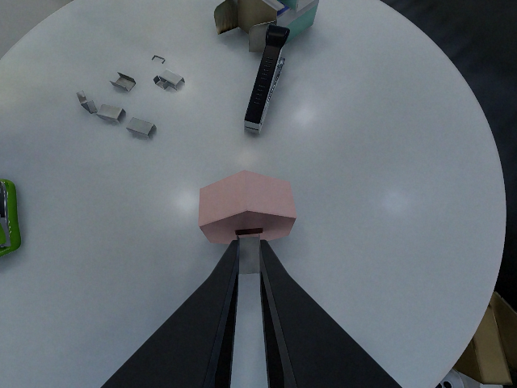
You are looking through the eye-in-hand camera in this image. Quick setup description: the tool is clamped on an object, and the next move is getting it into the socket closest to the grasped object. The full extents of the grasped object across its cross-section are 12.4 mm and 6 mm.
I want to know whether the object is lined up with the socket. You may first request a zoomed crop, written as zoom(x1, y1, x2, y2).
zoom(200, 200, 300, 300)
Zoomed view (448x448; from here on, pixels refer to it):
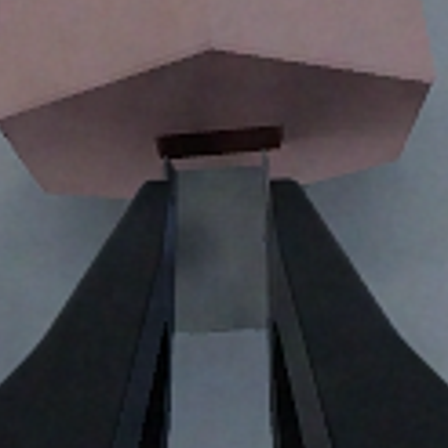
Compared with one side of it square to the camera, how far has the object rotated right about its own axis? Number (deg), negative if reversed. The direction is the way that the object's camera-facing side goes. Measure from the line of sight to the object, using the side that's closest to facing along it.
-9
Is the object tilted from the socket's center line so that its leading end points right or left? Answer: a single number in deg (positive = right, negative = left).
+4
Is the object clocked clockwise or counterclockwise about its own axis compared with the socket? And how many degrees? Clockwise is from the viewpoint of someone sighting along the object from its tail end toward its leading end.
counterclockwise, 7 degrees
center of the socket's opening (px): (220, 143)
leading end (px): (217, 161)
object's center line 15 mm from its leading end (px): (218, 287)
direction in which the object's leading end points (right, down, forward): [-0.03, -0.86, 0.51]
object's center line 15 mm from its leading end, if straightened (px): (227, 287)
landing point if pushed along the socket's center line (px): (216, 142)
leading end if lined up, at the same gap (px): (221, 161)
